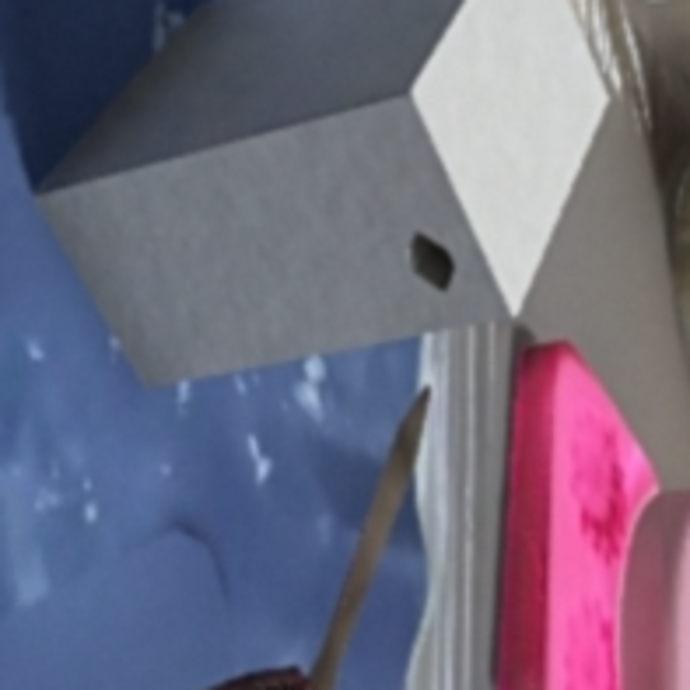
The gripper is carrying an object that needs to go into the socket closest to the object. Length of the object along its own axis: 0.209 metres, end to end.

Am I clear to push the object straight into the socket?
Not yet. Tilt the object's back end 3° to the left, pivoting on its leading end. Move the object 6.3 mm to the left and 3.6 mm toward the viewer. Then slide it straight in.
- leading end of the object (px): (428, 387)
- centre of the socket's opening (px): (431, 262)
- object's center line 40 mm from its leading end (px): (337, 637)
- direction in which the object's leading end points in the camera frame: [0.27, -0.60, 0.76]
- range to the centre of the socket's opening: 21.4 cm
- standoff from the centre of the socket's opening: 17.0 mm
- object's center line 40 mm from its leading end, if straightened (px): (316, 626)
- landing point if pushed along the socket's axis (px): (466, 305)
